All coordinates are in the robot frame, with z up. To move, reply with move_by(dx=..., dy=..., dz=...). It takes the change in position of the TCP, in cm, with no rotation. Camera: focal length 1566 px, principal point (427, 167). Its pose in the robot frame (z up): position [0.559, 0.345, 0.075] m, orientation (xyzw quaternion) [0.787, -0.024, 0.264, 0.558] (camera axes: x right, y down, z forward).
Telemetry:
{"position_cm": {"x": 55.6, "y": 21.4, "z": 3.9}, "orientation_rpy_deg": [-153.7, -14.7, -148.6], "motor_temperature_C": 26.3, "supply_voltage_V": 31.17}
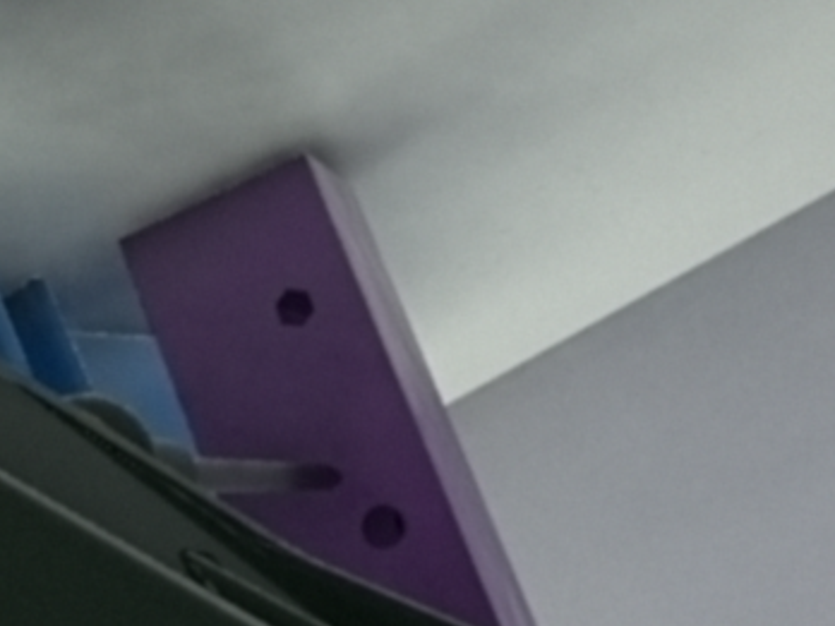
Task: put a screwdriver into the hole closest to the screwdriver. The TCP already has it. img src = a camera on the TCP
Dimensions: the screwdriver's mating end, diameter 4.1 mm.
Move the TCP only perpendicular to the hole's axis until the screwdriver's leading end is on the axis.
move_by(dx=0.2, dy=0.1, dz=1.0)
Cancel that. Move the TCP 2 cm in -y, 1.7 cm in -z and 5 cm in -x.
move_by(dx=-5.0, dy=-2.0, dz=-1.7)
